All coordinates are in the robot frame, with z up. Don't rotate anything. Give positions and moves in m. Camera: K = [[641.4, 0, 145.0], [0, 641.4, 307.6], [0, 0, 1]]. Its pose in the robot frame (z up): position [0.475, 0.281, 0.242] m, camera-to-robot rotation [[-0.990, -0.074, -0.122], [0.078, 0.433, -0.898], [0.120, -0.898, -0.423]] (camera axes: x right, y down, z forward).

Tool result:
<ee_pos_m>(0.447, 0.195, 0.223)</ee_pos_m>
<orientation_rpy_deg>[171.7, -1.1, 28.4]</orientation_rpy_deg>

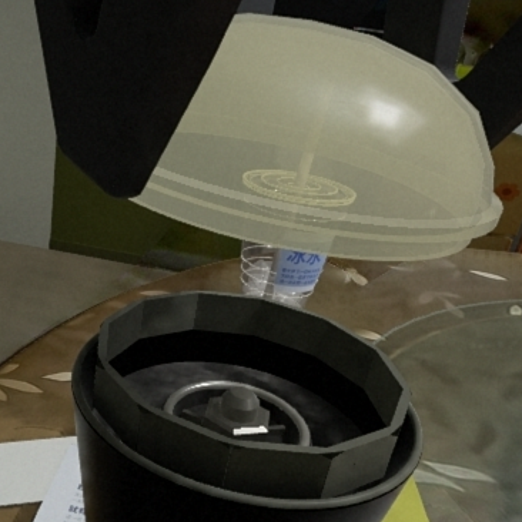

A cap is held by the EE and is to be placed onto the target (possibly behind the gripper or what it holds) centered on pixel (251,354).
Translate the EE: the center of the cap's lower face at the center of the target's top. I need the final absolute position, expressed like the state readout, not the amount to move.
(0.443, 0.192, 0.193)
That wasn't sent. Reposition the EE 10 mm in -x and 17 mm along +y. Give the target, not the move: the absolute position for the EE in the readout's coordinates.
(0.437, 0.212, 0.223)
